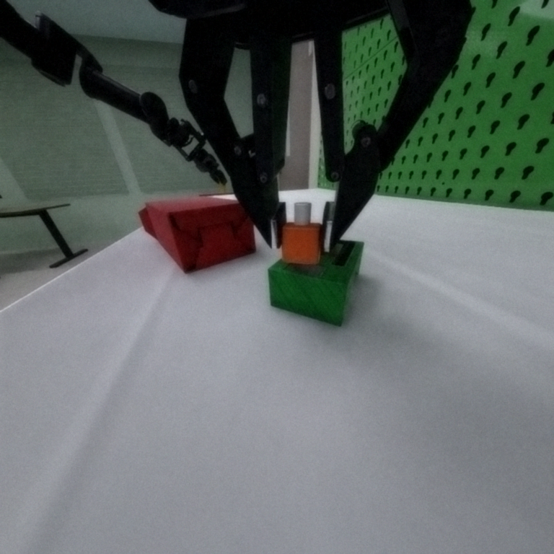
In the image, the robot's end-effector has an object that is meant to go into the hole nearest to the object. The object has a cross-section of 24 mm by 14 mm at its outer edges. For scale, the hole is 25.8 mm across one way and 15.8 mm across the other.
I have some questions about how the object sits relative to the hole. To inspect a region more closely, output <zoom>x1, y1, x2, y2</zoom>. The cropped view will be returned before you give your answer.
<zoom>220, 160, 360, 300</zoom>
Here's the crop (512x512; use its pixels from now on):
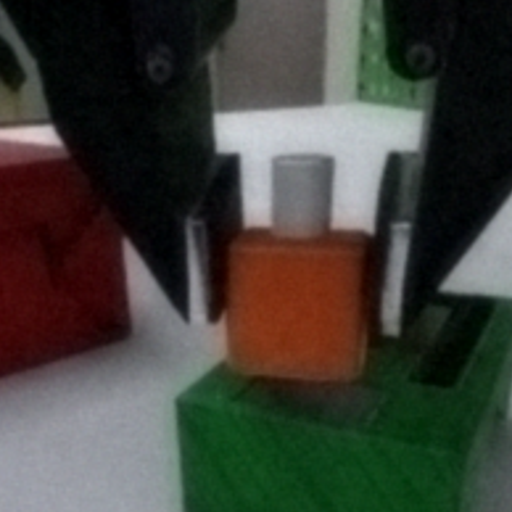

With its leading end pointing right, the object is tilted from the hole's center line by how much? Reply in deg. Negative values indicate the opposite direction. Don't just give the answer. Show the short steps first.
Leading end at [295, 366]
30 mm back along its center line: [301, 196]
If it were straight, that would be at [298, 196]
The difference has a component of 2.9 px right
At about 6.19 px/mm, that's 2.9 / 6.19 = 0.5 mm
Its back end leans asin(0.5 / 30) = 1° that way, so its leading end points left
Final answer: -1

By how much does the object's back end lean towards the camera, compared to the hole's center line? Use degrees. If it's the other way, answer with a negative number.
-1

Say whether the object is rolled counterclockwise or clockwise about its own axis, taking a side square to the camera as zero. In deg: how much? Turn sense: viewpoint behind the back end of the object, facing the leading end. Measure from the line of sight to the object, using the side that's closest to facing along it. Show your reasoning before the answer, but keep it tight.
Across its leading end, its midline runs from [235, 361] to [359, 371]
Square to the camera, that would run from [233, 365] to [359, 367]
So it's rolled about 8° clockwise
Final answer: Clockwise, 8 degrees

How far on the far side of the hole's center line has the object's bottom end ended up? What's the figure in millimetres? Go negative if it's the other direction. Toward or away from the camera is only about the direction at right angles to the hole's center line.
-6.7

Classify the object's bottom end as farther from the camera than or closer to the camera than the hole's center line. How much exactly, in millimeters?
Closer, 6.7 mm

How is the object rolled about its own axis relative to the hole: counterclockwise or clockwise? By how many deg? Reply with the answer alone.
Counterclockwise, 14 degrees

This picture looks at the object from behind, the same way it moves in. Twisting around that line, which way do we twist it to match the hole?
Clockwise.

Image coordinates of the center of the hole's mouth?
[312, 393]

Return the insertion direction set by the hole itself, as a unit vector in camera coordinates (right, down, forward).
[0.05, 0.88, 0.48]

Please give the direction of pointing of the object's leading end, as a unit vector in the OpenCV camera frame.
[0.03, 0.88, 0.47]

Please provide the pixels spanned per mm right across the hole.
5.1

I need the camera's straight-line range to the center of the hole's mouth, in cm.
13.6 cm

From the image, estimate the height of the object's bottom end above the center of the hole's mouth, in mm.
8.8 mm

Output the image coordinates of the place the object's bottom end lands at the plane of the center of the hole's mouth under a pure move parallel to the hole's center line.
[295, 409]
